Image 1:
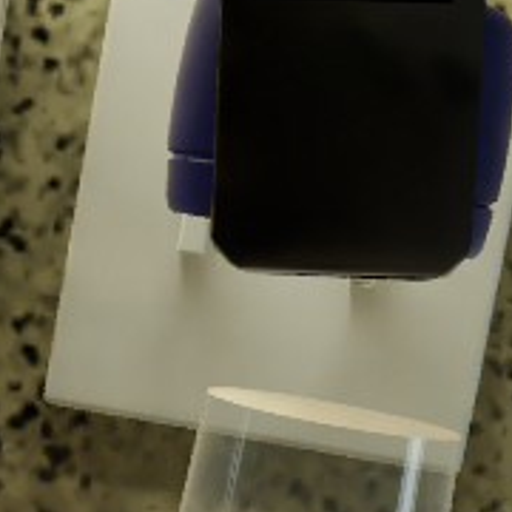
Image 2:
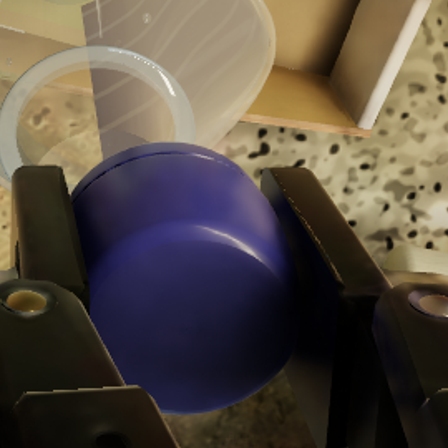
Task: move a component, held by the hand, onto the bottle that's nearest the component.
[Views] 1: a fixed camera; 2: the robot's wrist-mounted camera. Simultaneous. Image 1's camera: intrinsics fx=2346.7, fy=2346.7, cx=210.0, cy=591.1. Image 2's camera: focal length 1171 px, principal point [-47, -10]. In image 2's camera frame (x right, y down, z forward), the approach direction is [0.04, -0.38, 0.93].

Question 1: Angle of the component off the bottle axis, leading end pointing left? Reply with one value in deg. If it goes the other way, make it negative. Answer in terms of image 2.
2
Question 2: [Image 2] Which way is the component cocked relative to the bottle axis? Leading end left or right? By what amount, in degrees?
Left, 2°
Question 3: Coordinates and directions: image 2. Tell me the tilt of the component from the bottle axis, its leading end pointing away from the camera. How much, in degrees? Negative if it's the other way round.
1
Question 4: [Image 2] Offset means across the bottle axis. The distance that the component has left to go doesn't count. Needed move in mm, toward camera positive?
-2 mm
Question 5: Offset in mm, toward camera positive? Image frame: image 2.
2 mm
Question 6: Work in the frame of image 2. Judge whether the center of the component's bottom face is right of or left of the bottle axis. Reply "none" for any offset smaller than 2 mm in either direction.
Right
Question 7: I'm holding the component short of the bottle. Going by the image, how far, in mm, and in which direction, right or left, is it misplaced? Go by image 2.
7 mm, right
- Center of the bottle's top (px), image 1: [334, 412]
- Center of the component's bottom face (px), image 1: [322, 235]
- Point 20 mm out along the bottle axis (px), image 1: [376, 188]
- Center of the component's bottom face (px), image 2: [162, 230]
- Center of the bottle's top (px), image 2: [103, 196]
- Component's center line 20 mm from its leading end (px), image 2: [185, 319]
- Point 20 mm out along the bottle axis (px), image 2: [114, 274]
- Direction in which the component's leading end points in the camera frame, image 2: [0.02, -0.35, 0.94]
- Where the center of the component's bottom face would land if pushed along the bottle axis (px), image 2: [150, 174]
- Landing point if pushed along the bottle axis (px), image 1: [291, 398]
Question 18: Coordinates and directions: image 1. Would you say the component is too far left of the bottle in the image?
Yes
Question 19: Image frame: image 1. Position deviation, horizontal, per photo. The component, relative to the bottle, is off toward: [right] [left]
Left
